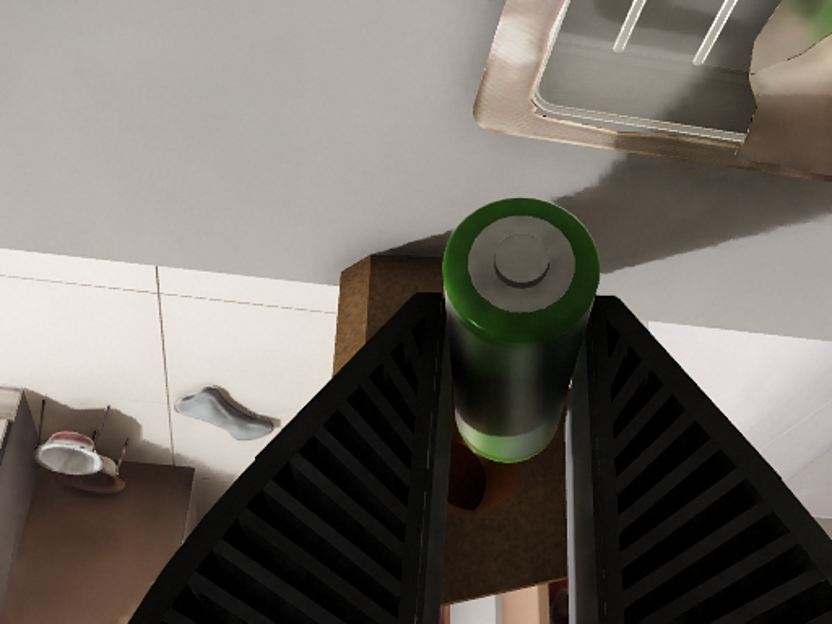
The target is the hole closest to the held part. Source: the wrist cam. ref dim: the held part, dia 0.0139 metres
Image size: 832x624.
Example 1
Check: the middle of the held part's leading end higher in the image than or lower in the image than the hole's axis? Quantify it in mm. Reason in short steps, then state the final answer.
Leading end at (507, 413), hole at (473, 461)
Gap along the axis ≈ 24.3 mm
Pushed straight in, it lands at (475, 438)
Its miss has a component of 23.0 px up in the image
Scale that way ≈ 6.31 px/mm
Offset = 23.0 / 6.31 = 3.6 mm
So: Higher, 3.6 mm
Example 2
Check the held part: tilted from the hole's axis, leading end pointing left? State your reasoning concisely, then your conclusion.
Leading end at (507, 413)
50 mm back along its center line: (521, 258)
If it were straight, that would be at (625, 315)
The difference has a component of 98.2 px left
At about 11.28 px/mm, that's 98.2 / 11.28 = 8.7 mm
Its tail end leans asin(8.7 / 50) = 10° that way, so its leading end points right
So: No
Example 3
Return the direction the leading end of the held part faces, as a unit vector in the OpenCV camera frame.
[0.06, 0.37, 0.93]
